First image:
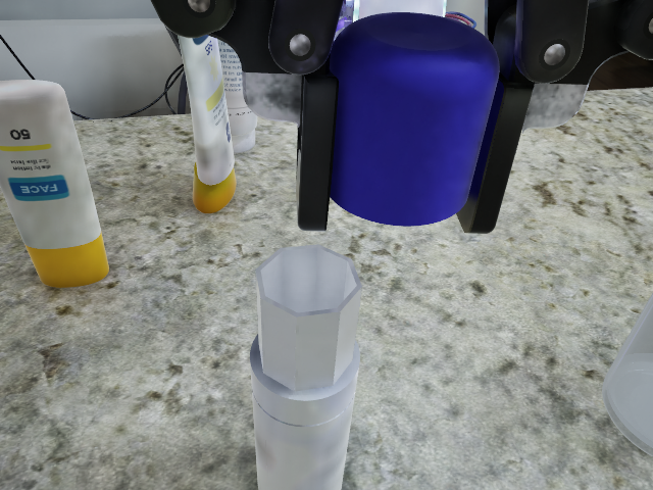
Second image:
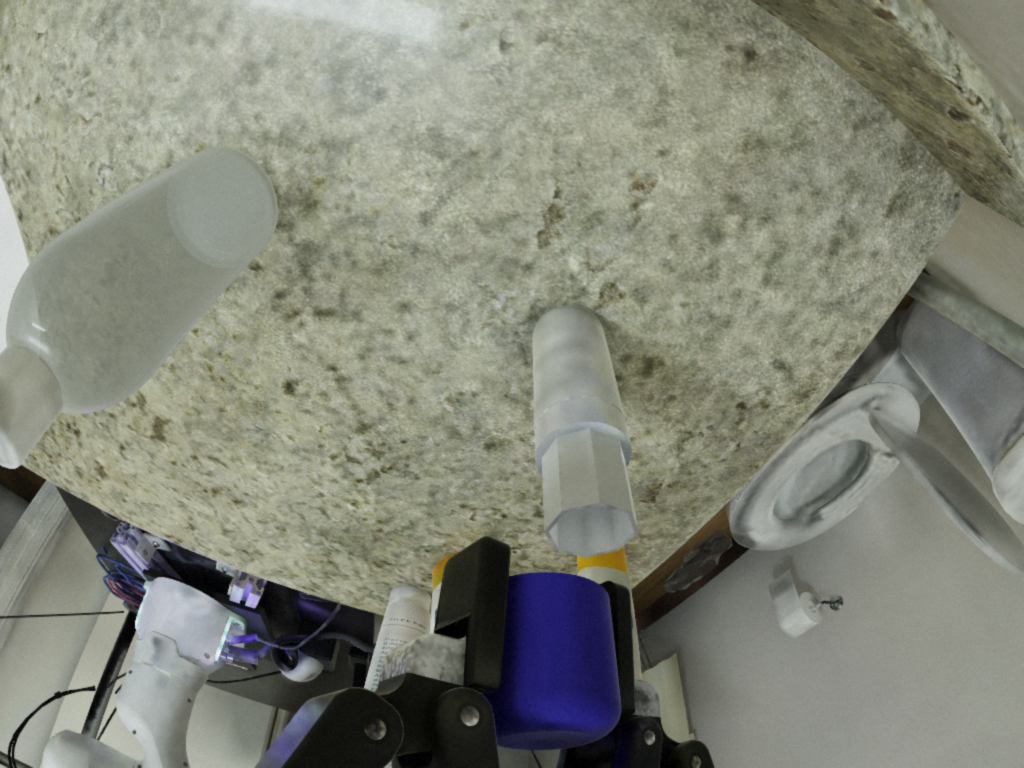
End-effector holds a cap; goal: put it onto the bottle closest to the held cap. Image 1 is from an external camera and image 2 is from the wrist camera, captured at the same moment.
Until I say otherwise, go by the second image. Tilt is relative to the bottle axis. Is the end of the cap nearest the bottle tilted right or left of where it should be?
left
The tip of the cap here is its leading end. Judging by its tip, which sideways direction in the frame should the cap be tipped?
Right
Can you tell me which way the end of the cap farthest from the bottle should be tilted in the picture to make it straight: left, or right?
Left
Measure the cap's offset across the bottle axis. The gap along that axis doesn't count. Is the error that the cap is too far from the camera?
No
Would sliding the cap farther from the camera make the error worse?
No
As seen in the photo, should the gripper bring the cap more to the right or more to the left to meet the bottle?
It should bring it more to the right.
